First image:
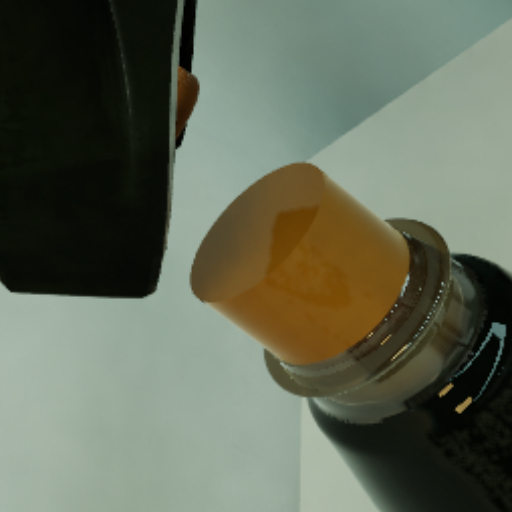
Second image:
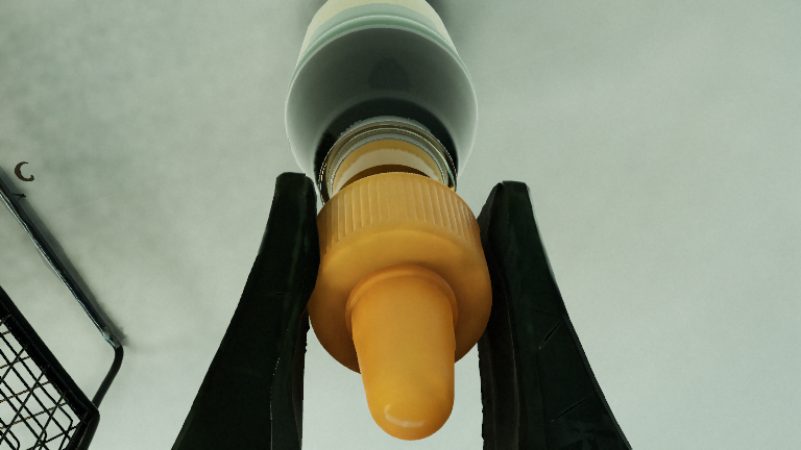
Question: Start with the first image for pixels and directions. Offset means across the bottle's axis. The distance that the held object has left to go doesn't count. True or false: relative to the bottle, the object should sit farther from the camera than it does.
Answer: False

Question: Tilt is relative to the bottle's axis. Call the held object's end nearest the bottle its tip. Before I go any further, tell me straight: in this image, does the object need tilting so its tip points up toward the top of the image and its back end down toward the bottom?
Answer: Yes

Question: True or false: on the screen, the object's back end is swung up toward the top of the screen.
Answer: True

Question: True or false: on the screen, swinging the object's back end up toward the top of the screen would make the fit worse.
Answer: True

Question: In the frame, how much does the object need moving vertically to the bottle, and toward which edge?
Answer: 3.7 mm, toward the top edge

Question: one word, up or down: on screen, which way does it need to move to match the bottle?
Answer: up

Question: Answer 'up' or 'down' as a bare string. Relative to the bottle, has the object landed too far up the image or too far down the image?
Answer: down
